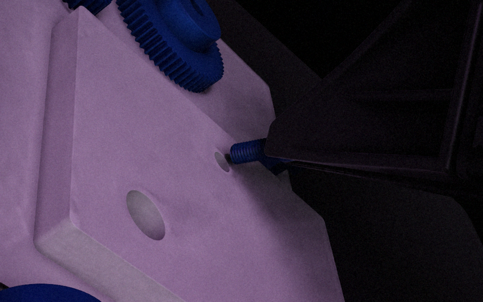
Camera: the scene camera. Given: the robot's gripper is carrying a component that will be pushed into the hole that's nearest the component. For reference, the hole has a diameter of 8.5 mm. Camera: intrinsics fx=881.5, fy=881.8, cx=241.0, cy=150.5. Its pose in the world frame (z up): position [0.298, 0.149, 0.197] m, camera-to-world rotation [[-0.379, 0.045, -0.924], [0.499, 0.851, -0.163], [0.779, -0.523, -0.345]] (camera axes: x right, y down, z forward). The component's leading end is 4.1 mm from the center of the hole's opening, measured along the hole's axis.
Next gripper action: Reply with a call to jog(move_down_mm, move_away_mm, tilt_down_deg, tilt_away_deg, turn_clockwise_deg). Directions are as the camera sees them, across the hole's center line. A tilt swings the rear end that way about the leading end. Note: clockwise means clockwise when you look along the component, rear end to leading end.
jog(-0.4, -4.7, -20, 12, 0)
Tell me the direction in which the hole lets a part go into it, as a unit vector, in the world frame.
[0.00, 0.00, -1.00]
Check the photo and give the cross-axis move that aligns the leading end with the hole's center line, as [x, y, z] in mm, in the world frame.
[4.7, 0.5, 0.0]
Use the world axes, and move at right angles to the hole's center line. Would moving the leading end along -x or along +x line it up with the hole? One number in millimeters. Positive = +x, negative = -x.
4.7
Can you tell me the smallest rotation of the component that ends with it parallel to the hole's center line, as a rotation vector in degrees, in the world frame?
[22, -8, 0]
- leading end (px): [235, 154]
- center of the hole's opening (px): [222, 161]
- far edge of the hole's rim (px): [225, 159]
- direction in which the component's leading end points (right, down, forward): [-0.85, 0.16, 0.50]
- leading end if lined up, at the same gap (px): [230, 155]
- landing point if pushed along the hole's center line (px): [226, 159]
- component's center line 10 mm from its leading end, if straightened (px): [255, 140]
